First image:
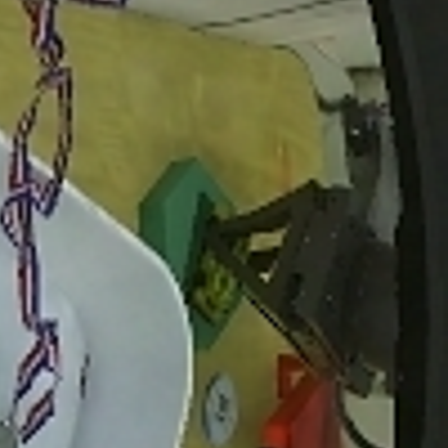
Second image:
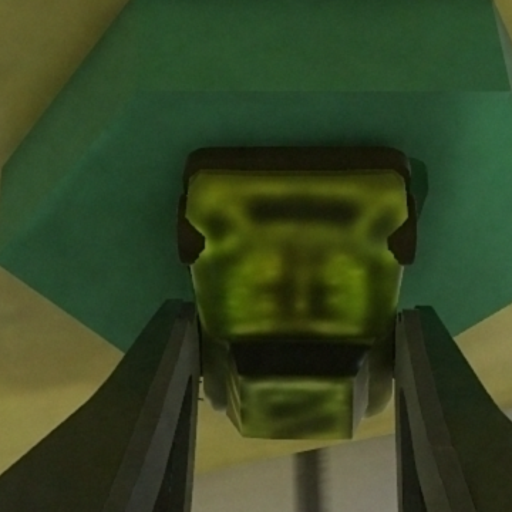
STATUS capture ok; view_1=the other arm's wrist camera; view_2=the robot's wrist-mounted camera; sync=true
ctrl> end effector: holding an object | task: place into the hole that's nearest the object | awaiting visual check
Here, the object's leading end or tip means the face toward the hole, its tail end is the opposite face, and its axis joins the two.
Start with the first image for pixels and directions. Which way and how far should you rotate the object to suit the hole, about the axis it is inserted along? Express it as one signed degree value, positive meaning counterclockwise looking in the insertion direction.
-6°

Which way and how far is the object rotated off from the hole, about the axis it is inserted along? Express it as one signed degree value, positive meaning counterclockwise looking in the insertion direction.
+6°

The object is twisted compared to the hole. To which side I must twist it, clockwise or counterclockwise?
Clockwise

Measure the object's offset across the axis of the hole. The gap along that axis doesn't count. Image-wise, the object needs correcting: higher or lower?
Higher

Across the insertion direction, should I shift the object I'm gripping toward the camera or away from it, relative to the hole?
I should shift it away from the camera.

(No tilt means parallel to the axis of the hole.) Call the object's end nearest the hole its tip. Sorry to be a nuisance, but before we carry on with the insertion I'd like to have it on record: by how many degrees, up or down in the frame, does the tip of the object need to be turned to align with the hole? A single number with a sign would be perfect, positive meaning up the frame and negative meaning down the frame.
-9°

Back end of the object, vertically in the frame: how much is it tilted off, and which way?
9°, down
